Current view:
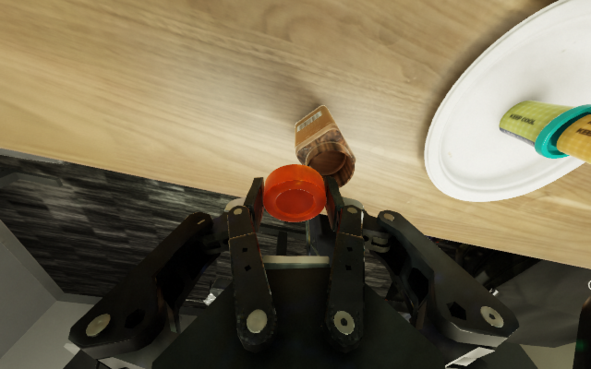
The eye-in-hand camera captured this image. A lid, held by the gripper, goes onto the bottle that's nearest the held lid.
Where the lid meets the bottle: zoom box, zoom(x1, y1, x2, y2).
zoom(190, 70, 390, 270)
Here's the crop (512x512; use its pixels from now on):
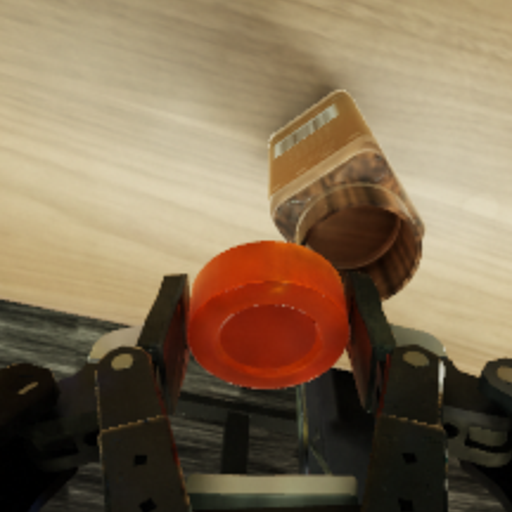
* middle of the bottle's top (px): [359, 258]
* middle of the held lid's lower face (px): [267, 300]
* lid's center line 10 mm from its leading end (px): [268, 325]
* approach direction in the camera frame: [0.00, -0.57, 0.82]
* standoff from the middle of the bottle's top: 10.4 mm
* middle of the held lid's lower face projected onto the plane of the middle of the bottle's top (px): [267, 281]
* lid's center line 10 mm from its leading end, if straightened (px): [267, 322]
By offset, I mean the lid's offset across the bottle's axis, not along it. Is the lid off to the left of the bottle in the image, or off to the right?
It's off to the left.
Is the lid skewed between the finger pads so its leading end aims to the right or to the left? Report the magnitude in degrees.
left, 0.5 degrees
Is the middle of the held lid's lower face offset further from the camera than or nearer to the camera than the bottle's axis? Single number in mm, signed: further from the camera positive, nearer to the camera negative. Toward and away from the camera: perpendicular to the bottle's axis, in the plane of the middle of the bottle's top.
3.8
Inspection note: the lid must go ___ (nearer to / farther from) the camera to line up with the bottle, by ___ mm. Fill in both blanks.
Nearer to, 3.8 mm
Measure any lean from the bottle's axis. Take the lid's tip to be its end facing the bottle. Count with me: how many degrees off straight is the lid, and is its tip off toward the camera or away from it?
8.1 degrees, toward the camera.
